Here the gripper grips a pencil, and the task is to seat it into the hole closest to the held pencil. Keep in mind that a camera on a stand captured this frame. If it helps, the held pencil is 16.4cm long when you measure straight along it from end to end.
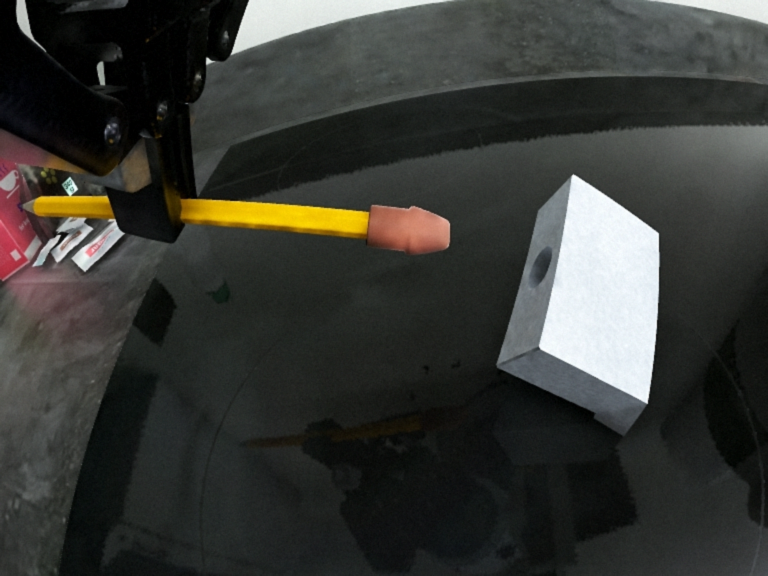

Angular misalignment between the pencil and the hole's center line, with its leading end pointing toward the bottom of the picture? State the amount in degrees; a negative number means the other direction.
-19
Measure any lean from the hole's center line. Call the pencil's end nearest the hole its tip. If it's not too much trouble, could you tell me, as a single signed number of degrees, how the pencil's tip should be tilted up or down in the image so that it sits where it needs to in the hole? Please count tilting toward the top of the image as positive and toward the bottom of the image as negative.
-19°
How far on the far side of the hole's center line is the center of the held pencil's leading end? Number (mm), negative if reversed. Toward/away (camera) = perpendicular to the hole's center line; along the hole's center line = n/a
-3.6
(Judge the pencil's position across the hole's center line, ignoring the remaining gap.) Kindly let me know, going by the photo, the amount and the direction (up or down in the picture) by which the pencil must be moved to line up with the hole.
Up, 4.2 mm
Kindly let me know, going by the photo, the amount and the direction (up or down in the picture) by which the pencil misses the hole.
Down, 4.2 mm
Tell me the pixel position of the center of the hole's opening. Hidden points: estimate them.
(540, 267)
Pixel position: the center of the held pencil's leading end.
(448, 235)
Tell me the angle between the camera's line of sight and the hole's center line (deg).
70°
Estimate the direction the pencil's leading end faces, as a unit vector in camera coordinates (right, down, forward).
[0.99, 0.11, 0.02]
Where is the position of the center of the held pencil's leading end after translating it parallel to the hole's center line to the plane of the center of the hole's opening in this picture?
(537, 281)
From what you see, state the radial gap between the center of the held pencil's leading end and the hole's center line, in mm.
5.6 mm
